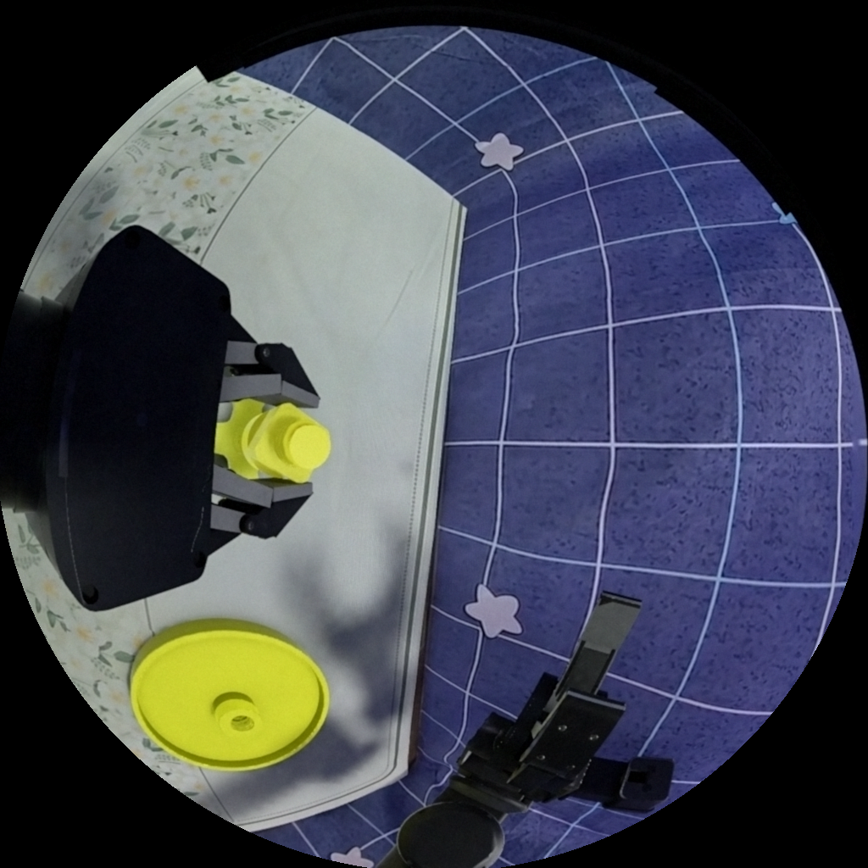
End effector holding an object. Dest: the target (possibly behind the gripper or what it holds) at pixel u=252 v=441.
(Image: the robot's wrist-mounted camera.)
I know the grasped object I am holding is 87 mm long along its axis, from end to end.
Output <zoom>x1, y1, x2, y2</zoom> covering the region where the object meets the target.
<zoom>190, 390, 300, 500</zoom>
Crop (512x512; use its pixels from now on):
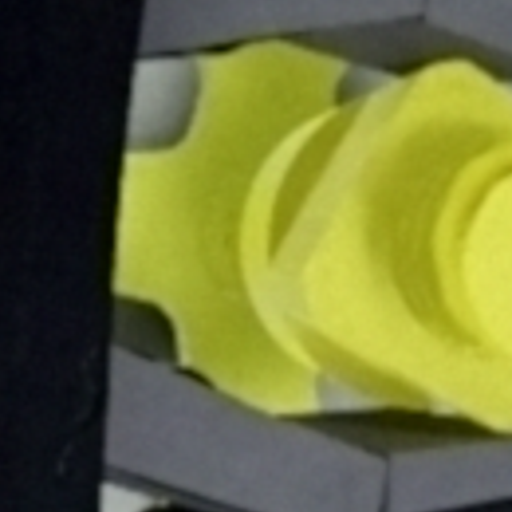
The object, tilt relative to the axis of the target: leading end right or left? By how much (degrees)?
4 degrees right
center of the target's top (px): (289, 239)
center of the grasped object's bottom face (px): (371, 244)
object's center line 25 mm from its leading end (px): (407, 246)
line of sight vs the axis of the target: 12 degrees
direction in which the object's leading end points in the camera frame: [-0.68, 0.02, 0.74]
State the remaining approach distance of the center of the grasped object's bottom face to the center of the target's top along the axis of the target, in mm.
Hard to tell when looking along the axis: probably 0 to 12 mm. A side view would help.
